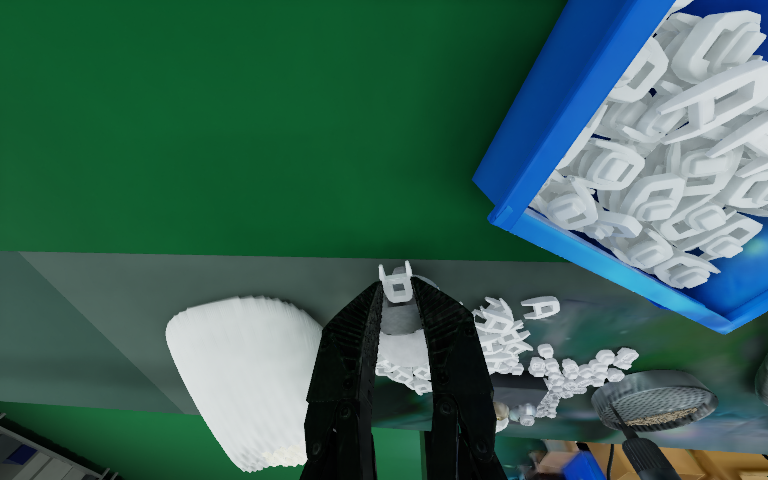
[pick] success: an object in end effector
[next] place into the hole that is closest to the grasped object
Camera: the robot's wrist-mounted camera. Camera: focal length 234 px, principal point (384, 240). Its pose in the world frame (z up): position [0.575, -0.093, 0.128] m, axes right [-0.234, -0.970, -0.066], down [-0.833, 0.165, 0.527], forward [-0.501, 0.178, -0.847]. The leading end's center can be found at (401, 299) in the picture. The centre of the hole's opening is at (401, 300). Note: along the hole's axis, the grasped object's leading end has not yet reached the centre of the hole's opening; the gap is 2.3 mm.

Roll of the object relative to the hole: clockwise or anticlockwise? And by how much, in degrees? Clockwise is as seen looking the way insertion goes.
anticlockwise, 1°
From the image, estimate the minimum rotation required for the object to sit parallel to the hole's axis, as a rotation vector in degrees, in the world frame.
[0, -9, 1]
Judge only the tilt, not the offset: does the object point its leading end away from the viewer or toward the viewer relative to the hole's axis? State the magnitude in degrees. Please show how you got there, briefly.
If it were straight, the object would be seen about 45° from end-on
It's seen about 54° from end-on
Its rear end leans 54 - 45 = 9° away from the viewer, so its leading end points toward the viewer
Answer: toward, 9°
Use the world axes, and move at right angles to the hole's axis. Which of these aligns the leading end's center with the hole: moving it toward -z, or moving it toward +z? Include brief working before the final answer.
Move to the right ≈ 0.0 mm, along [0.00, -0.98, -0.20]
Move away from the viewer ≈ 1.6 mm, along [0.00, 0.20, -0.98]
z: 0.0 × -0.2 + 1.6 × -0.98 = -1.6 mm
Answer: -z
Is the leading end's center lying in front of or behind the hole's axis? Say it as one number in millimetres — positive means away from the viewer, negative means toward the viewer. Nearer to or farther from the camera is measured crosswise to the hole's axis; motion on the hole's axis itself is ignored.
-1.6
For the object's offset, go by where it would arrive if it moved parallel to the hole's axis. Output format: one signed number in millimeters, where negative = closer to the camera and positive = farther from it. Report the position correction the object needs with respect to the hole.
1.6
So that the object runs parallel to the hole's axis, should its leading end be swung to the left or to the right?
right
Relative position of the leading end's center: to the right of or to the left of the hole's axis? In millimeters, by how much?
0.0 mm
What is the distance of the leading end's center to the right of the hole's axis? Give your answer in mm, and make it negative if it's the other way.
0.0
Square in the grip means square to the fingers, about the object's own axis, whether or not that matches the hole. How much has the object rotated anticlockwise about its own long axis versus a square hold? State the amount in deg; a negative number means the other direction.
0
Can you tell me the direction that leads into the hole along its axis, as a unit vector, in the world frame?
[-1.00, 0.00, 0.00]
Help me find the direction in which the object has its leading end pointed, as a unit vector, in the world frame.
[-0.99, 0.01, 0.16]
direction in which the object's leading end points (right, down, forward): [0.21, 0.91, 0.36]
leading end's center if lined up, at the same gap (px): (400, 298)
